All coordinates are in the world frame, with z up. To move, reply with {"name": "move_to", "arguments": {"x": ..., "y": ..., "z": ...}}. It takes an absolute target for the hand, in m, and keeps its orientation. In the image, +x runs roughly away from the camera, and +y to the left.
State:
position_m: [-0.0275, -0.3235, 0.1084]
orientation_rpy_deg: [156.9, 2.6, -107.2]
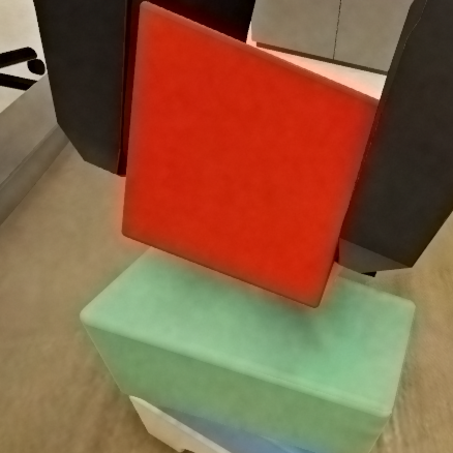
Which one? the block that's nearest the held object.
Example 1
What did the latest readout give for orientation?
[156.9, 2.6, -107.2]

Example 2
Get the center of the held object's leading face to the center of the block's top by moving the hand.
{"name": "move_to", "arguments": {"x": -0.0291, "y": -0.3258, "z": 0.0936}}

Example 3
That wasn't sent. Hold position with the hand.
{"name": "move_to", "arguments": {"x": -0.0275, "y": -0.3235, "z": 0.1084}}
